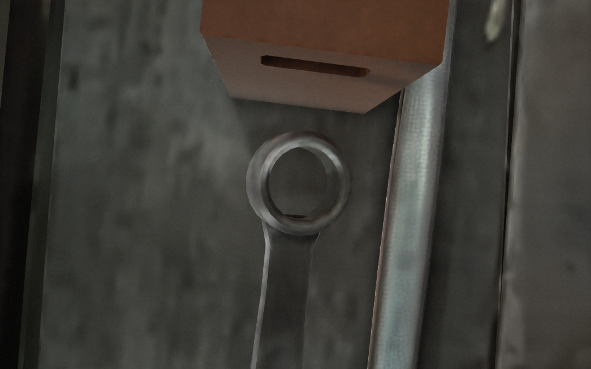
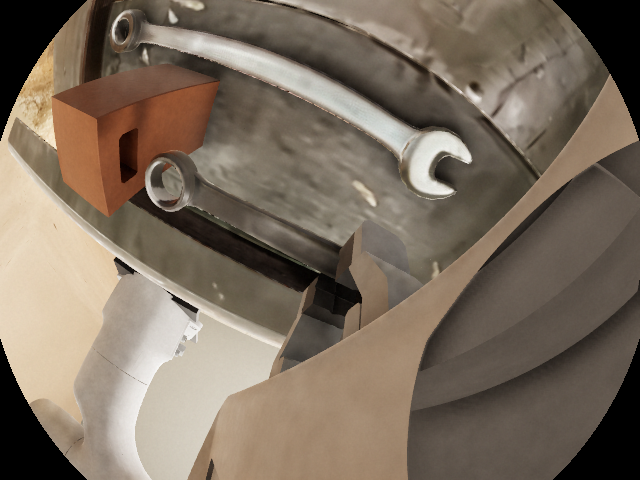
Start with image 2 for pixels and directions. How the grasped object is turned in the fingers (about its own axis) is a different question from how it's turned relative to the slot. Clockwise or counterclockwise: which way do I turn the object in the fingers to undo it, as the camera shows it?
counterclockwise

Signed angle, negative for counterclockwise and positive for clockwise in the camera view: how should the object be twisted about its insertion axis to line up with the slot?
-14.6°
